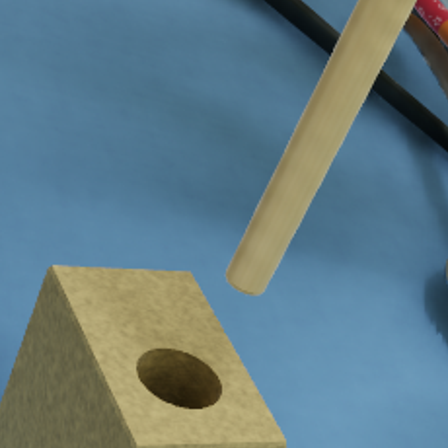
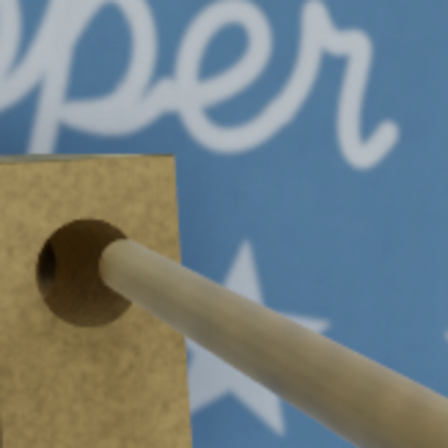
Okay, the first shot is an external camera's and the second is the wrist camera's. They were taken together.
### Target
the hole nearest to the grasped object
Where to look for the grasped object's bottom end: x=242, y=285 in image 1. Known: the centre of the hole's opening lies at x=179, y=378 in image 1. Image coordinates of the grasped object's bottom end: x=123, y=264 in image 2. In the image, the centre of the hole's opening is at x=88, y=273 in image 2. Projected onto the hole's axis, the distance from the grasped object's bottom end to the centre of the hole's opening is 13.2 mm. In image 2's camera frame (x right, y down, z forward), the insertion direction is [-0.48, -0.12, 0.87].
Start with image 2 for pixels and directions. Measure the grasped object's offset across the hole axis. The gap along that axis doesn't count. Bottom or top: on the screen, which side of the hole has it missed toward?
top
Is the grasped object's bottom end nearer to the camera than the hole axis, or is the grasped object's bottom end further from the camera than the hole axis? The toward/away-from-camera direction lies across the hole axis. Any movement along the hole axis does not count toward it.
Nearer
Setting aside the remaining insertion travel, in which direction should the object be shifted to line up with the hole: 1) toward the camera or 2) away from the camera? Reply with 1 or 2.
2
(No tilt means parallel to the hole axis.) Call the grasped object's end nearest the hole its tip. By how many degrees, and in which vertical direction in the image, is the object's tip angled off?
6° up
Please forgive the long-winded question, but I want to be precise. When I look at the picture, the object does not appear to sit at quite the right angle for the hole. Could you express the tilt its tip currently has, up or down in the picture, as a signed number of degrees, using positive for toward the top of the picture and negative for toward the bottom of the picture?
+6°
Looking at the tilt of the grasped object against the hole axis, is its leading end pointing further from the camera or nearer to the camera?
Further
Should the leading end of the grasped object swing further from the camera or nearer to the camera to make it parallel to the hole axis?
Nearer
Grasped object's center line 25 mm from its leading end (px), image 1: x=357, y=58
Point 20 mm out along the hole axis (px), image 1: x=248, y=221
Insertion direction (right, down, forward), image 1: [-0.38, 0.75, 0.54]
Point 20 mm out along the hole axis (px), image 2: x=172, y=281
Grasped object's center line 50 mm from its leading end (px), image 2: x=296, y=363
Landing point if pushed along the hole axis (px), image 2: x=69, y=259
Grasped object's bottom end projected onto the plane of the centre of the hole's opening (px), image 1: x=197, y=386
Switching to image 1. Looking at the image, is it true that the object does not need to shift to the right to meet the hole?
Yes
